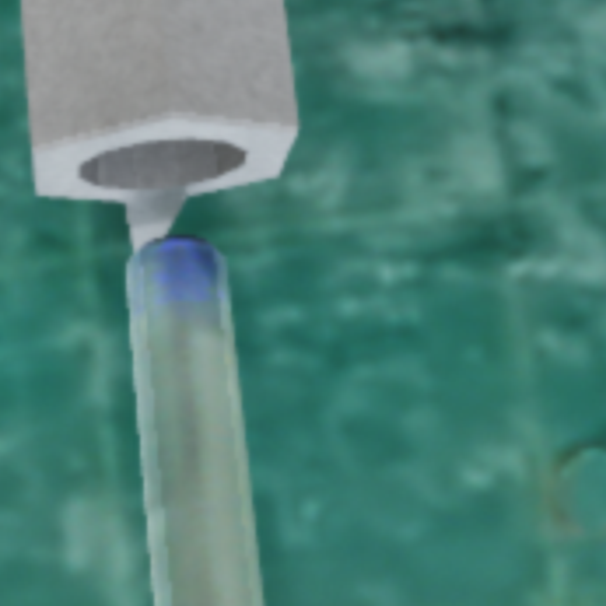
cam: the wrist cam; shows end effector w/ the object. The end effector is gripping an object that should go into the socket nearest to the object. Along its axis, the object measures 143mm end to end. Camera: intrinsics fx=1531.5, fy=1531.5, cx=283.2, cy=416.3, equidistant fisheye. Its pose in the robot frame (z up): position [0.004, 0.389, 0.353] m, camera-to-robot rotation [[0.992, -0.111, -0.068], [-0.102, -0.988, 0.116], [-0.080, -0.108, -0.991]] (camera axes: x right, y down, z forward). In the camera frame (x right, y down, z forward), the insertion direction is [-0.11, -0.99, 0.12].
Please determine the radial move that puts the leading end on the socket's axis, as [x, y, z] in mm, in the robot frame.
[1.0, 0.0, 9.9]
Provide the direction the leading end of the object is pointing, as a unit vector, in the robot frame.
[-0.03, 0.97, -0.23]
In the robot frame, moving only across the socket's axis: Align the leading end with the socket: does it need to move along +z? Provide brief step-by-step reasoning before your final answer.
Move right ≈ -0.3 mm, along [0.99, 0.01, -0.13]
Move to the far side ≈ -9.9 mm, along [-0.13, 0.00, -0.99]
z: -0.3 × -0.13 + -9.9 × -0.99 = 9.8 mm
=> yes
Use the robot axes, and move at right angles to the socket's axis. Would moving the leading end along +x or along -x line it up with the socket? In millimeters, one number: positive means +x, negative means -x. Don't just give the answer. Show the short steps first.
Move right ≈ -0.3 mm, along [0.99, 0.01, -0.13]
Move to the far side ≈ -9.9 mm, along [-0.13, 0.00, -0.99]
x: -0.3 × 0.99 + -9.9 × -0.13 = 1.0 mm
=> 1.0
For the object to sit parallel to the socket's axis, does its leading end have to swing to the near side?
yes
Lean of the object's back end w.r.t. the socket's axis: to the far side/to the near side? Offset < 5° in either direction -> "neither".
near side
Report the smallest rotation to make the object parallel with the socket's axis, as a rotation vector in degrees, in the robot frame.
[13, 0, -1]
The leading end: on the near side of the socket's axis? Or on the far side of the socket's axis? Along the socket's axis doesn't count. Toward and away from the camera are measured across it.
far side
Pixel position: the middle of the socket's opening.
x=162, y=165
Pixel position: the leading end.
x=174, y=252
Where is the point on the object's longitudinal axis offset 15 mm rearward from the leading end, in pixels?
x=188, y=400
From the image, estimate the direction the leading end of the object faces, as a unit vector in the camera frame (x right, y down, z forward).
[-0.11, -0.93, 0.35]
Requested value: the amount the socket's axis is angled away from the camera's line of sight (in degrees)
73
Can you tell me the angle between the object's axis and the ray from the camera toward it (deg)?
63
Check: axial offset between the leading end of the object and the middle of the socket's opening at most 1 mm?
no
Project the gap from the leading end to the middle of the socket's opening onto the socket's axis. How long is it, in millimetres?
5.8 mm
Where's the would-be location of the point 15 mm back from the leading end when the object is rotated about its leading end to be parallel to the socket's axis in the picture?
x=190, y=409
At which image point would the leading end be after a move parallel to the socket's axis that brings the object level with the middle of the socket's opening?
x=168, y=194
